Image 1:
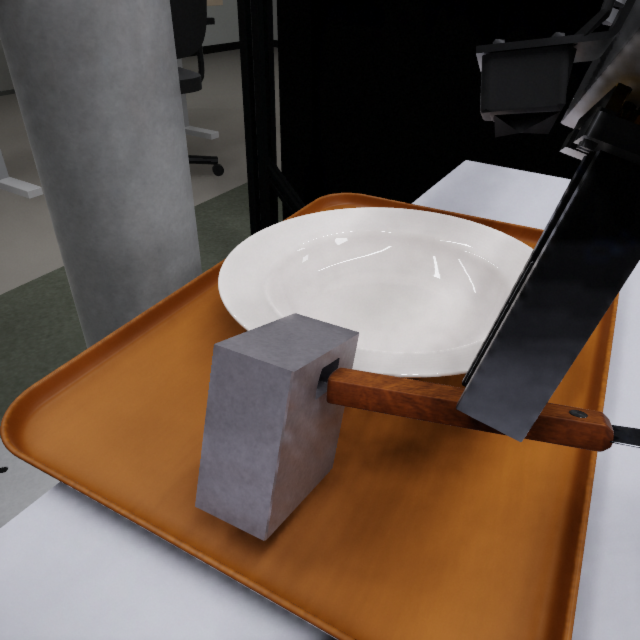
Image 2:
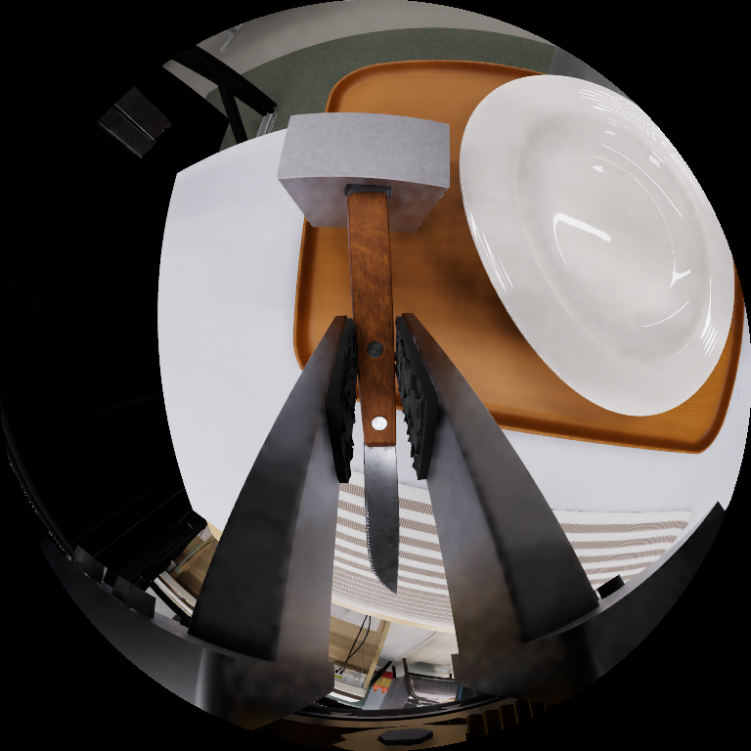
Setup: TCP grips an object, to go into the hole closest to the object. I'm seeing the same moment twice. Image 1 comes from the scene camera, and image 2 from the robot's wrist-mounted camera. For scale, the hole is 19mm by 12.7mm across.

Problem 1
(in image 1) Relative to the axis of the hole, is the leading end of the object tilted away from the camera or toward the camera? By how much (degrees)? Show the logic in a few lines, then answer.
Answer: If it were straight, the object would be seen about 71° from end-on
It's seen about 75° from end-on
Its tail end leans 75 - 71 = 4° away from the camera, so its leading end points toward the camera
Final answer: 4° toward

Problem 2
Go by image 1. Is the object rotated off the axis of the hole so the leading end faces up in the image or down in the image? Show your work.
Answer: Leading end at (330, 384)
50 mm back along its center line: (461, 407)
If it were straight, that would be at (456, 428)
The difference has a component of 21.3 px up in the image
At about 2.8 px/mm, that's 21.3 / 2.8 = 7.6 mm
Its tail end leans asin(7.6 / 50) = 9° that way, so its leading end points down in the image
Final answer: down

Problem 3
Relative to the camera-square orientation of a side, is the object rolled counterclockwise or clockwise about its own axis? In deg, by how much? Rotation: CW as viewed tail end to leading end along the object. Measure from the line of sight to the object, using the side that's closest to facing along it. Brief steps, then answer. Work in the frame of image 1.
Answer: Across its leading end, its midline runs from (329, 395) to (330, 372)
Square to the camera, that would run from (327, 396) to (332, 372)
So it's rolled about 24° counterclockwise
Final answer: 24° counterclockwise

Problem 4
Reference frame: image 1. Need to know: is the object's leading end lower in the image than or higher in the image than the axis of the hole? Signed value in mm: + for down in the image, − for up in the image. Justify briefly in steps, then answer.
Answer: Leading end at (330, 384), hole at (327, 378)
Gap along the axis ≈ 1.6 mm
Pushed straight in, it lands at (326, 382)
Its miss has a component of 4.9 px down in the image
Scale that way ≈ 2.58 px/mm
Offset = 4.9 / 2.58 = 1.9 mm
Final answer: 1.9
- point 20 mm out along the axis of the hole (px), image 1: (375, 394)
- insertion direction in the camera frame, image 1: [-0.89, -0.27, 0.37]
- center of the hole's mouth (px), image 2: (367, 191)
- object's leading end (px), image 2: (366, 196)
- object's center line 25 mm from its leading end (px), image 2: (369, 253)
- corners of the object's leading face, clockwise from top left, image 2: (345, 192), (385, 189), (385, 201), (348, 203)
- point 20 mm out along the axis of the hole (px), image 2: (363, 237)
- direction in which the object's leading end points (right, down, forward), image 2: [-0.05, -0.98, -0.17]
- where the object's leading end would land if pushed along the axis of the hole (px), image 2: (366, 193)

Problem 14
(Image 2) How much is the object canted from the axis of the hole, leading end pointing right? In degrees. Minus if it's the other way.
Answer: -7

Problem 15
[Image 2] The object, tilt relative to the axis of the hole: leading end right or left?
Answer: left
